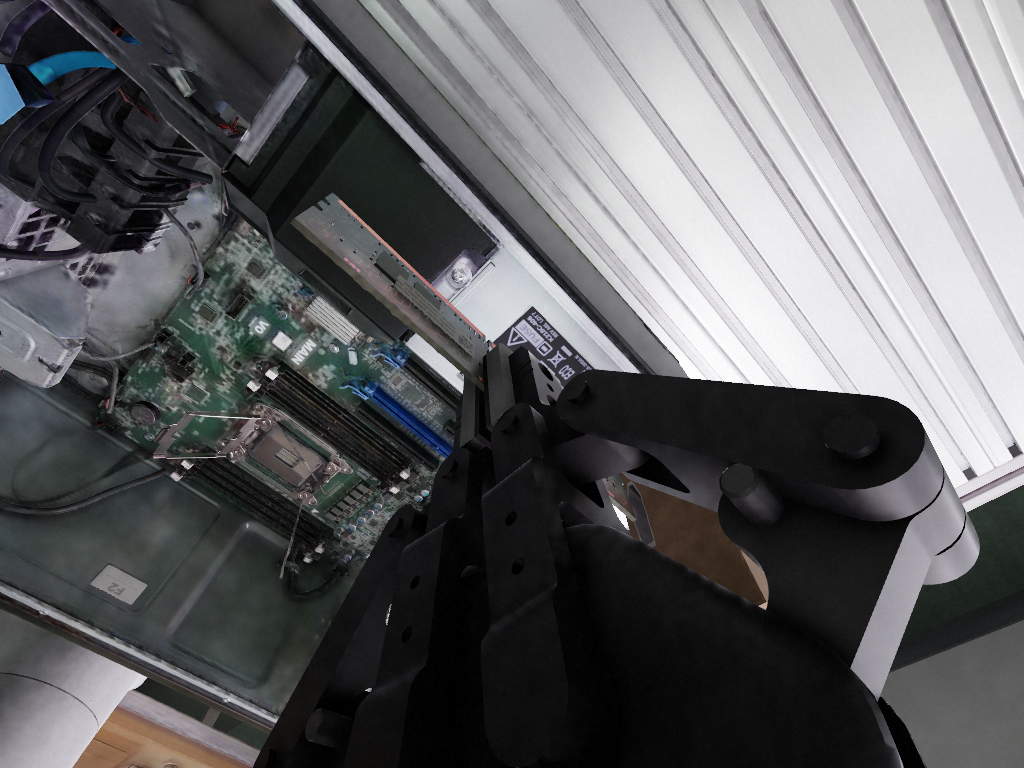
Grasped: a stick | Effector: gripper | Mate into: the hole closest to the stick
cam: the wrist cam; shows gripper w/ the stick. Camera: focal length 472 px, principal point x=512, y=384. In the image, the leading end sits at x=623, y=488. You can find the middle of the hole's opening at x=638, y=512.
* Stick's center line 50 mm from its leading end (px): x=534, y=406
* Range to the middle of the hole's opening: 20.2 cm
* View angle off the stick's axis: 47°
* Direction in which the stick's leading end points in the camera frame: [0.67, 0.61, 0.42]

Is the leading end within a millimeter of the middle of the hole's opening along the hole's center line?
No
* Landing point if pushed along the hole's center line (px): x=658, y=520

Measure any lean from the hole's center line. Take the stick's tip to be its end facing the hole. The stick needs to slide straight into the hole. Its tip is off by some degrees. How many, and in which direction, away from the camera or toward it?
6 degrees, away from the camera.

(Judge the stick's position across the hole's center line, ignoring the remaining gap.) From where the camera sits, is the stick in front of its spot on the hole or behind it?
in front

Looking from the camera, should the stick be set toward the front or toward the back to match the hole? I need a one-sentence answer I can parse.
It should be set toward the back.
